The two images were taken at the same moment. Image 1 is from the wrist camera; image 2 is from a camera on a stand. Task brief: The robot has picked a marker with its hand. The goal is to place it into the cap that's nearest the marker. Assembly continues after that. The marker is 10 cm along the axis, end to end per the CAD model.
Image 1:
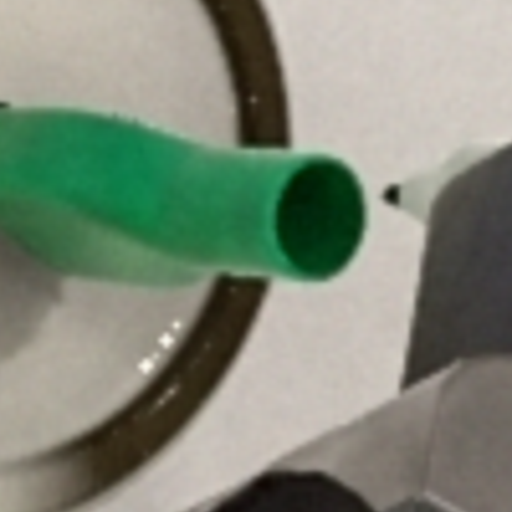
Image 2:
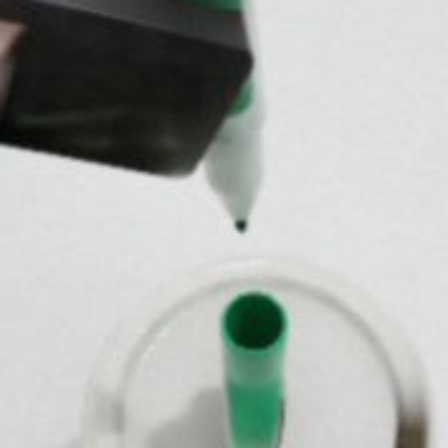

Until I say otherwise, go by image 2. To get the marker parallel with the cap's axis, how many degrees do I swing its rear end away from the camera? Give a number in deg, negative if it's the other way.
-7
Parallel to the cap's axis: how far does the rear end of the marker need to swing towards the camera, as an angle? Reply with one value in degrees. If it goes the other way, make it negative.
7
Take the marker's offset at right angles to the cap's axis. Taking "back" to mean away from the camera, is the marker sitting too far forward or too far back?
too far back
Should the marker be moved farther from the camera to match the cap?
No
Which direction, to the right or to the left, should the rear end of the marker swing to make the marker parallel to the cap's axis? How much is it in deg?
Right, 2 degrees
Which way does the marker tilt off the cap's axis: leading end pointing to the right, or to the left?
Right
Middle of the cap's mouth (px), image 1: (319, 218)
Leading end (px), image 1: (379, 195)
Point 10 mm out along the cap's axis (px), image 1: (396, 224)
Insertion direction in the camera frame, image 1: [-0.70, 0.04, 0.71]
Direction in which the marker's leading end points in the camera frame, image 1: [-0.61, 0.09, 0.79]
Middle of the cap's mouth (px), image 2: (254, 321)
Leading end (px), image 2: (242, 234)
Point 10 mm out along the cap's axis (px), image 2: (254, 293)
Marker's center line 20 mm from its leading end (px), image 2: (230, 139)
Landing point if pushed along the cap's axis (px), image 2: (243, 282)
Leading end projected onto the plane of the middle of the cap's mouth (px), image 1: (260, 186)
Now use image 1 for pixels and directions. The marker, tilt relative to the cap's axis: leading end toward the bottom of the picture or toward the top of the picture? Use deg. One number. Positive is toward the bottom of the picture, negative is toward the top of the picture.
2
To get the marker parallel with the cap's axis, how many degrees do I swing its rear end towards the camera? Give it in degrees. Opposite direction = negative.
-7
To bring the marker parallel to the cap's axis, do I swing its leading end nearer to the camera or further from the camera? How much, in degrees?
Nearer, 7 degrees
